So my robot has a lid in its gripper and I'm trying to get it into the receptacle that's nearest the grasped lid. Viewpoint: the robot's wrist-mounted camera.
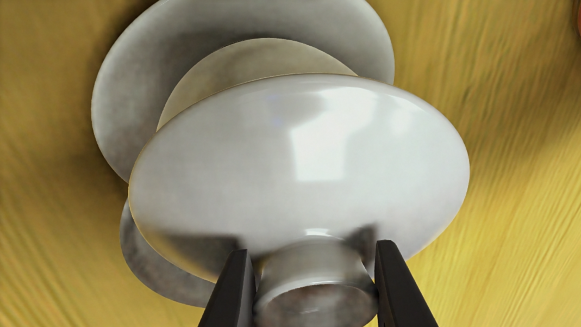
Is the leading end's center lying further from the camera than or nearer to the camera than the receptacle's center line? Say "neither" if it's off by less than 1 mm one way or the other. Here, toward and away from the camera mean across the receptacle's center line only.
Nearer
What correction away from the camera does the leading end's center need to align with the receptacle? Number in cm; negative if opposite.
+1.98
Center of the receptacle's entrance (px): (296, 214)
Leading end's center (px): (304, 199)
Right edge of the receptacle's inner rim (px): (438, 155)
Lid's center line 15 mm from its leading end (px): (310, 255)
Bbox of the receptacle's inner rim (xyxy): [133, 91, 438, 304]
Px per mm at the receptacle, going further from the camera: 2.2
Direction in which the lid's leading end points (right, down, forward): [-0.13, -0.78, 0.61]
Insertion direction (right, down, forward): [-0.35, -0.73, 0.58]
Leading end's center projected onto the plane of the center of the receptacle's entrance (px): (289, 164)
